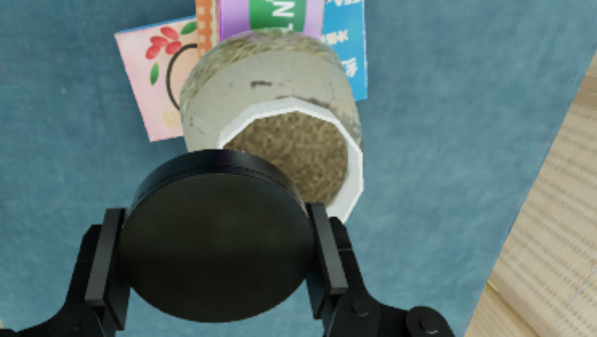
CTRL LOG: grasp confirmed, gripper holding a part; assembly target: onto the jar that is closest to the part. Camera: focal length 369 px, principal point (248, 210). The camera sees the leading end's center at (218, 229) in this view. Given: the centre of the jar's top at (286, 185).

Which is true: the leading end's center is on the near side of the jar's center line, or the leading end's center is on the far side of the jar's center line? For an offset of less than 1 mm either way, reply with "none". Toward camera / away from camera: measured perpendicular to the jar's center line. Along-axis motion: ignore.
Far side
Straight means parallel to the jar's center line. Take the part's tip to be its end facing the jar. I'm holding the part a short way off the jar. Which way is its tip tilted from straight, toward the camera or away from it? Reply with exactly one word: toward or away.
toward
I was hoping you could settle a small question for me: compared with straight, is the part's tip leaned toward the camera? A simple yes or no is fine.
Yes
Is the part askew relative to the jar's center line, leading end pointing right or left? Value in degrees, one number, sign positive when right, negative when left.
-3
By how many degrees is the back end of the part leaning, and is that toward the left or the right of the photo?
3°, toward the right.
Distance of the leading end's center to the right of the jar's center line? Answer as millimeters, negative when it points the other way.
-26.8
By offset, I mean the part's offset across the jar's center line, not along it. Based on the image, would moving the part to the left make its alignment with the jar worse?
Yes
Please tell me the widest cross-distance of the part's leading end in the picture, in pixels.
177 px
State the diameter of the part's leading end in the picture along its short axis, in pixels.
142 px
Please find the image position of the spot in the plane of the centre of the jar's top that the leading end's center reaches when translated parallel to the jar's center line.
(218, 219)
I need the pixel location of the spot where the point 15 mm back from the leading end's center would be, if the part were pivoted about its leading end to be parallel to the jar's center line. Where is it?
(216, 253)
